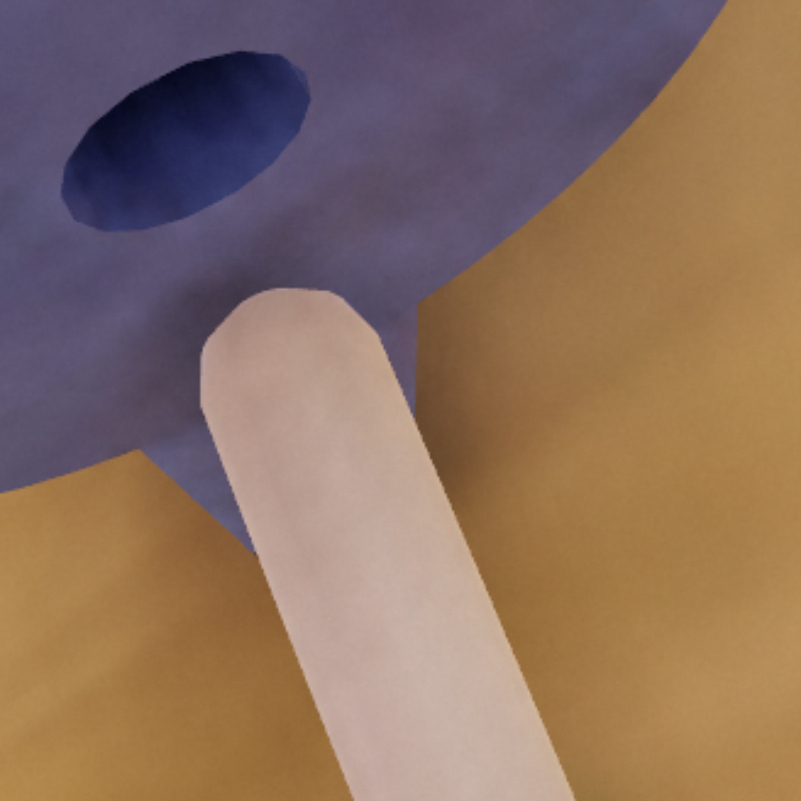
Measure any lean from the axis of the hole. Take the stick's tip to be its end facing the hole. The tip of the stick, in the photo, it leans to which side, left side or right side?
right
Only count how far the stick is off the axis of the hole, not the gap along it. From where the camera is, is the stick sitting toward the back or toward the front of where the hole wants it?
back
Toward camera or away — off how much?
9 mm away from the camera.
